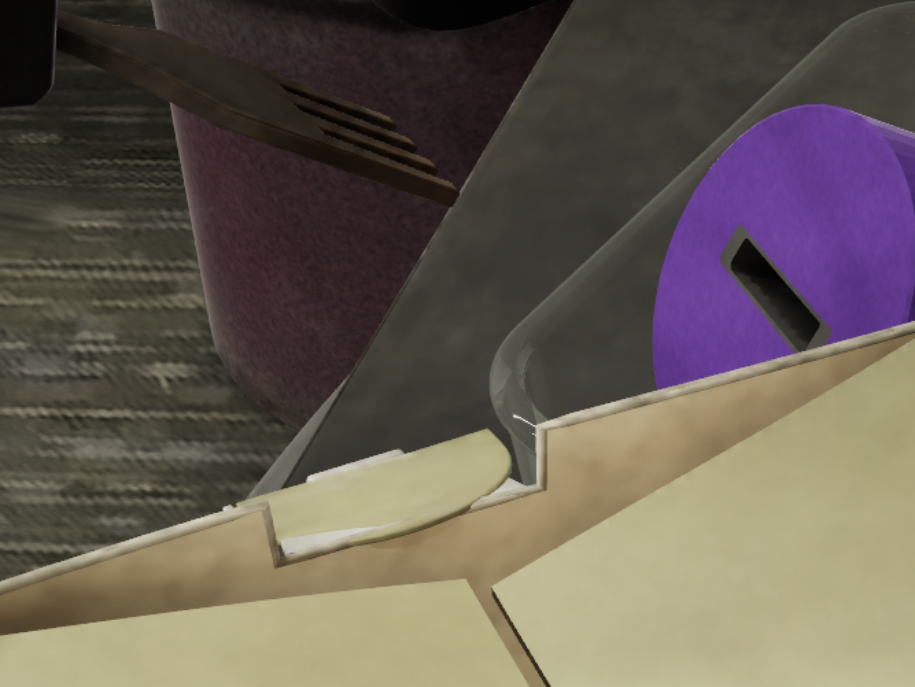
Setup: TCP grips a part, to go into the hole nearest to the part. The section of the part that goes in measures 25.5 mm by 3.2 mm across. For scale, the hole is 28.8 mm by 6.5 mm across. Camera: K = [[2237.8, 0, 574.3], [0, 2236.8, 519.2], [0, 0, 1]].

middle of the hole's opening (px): [773, 294]
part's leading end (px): [420, 161]
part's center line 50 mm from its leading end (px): [141, 62]
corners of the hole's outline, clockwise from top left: [745, 236], [821, 324], [801, 355], [728, 266]
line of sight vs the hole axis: 50°
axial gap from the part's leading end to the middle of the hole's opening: 80.2 mm
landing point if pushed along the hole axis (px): [806, 273]
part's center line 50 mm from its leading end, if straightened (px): [121, 74]
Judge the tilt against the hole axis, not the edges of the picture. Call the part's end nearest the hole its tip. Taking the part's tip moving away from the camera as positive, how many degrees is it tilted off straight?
6°
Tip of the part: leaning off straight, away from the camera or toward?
Away
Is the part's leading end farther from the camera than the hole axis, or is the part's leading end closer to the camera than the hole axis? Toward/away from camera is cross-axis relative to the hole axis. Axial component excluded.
closer
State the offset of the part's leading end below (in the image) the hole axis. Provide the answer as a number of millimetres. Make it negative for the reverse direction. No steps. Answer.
-5.0
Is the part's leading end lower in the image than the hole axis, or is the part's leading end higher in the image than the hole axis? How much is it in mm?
higher, 5.0 mm
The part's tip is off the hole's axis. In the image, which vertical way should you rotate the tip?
Up
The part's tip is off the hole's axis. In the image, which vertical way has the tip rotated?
Down
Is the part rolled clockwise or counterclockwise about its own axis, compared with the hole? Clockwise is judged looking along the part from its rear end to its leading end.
counterclockwise
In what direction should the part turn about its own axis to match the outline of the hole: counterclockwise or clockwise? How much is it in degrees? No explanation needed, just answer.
clockwise, 3°
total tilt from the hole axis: 6°
